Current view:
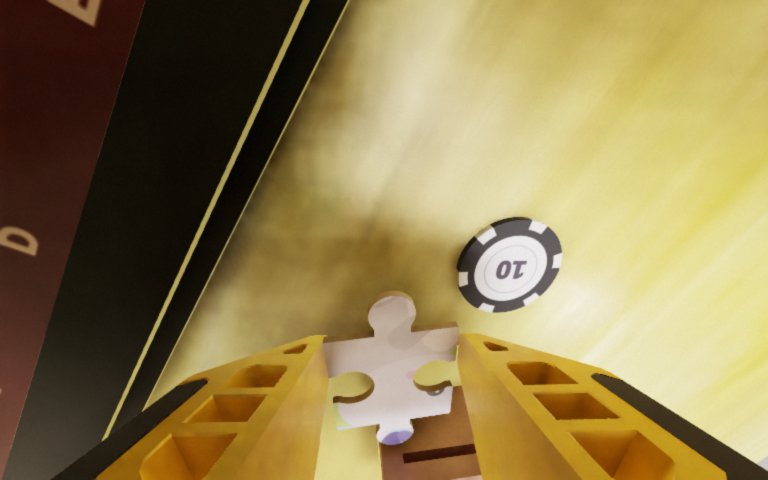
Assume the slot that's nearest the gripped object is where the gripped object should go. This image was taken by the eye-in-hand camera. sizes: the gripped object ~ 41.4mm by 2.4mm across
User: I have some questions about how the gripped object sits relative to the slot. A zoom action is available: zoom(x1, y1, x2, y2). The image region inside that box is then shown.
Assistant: zoom(230, 130, 580, 480)
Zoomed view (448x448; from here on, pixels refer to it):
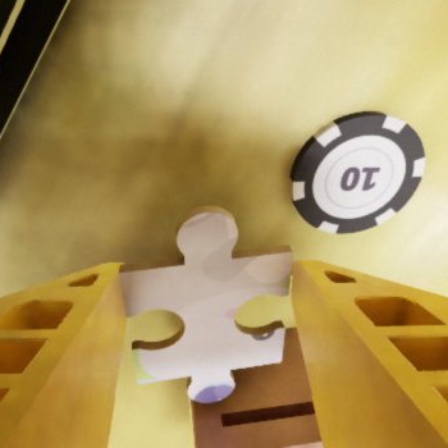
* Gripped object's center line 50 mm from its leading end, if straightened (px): x=207, y=274
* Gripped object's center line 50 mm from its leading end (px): x=208, y=277
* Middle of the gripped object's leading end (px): x=210, y=398
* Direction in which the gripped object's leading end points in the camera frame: [0.03, 0.89, 0.45]
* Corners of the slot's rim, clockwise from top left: x=220, y=414, x=356, y=395, x=362, y=407, x=222, y=427
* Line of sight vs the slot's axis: 30°
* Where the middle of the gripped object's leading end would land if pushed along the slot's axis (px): x=211, y=403
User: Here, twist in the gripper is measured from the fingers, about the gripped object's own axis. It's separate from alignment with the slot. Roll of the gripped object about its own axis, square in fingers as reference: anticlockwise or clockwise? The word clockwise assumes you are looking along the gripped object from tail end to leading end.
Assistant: Anticlockwise
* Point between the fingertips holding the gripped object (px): x=207, y=278
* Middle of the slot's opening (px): x=291, y=410
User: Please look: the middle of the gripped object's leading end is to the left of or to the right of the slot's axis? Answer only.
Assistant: Left
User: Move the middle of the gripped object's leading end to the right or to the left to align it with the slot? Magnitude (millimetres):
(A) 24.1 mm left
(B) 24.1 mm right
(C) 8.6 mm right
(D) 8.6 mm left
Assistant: B
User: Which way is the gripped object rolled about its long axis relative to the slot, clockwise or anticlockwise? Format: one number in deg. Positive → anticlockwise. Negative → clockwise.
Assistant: 1
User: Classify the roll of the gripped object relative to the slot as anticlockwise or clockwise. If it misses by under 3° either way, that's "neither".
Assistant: neither
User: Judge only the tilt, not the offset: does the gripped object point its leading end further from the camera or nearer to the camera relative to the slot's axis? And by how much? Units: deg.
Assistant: Further, 1°
